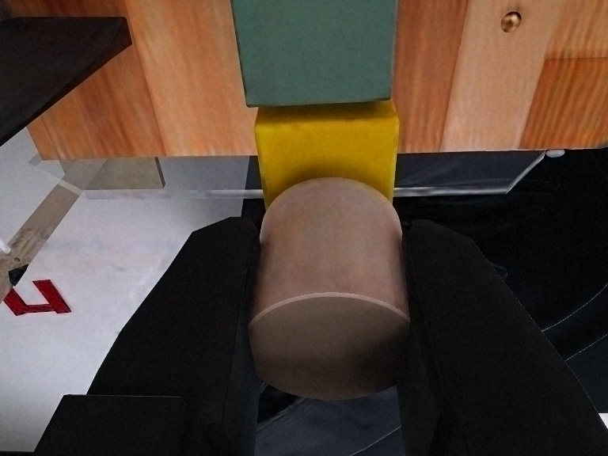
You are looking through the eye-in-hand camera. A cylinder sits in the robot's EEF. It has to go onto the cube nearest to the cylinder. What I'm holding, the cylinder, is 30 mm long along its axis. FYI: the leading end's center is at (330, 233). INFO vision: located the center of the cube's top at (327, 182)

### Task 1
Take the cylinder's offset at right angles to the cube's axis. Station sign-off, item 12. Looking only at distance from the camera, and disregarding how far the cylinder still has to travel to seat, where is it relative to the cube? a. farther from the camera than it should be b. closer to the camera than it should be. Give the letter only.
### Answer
a
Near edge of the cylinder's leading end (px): (328, 174)
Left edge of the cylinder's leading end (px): (262, 234)
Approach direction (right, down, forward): [0.02, -0.64, 0.77]
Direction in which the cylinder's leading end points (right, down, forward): [0.04, -0.64, 0.77]
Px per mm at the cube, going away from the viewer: 3.8
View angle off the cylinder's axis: 40.5°
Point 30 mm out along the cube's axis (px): (331, 282)
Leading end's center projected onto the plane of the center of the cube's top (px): (329, 206)
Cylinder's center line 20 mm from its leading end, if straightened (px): (333, 306)
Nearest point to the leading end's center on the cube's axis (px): (328, 208)
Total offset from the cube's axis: 6.6 mm
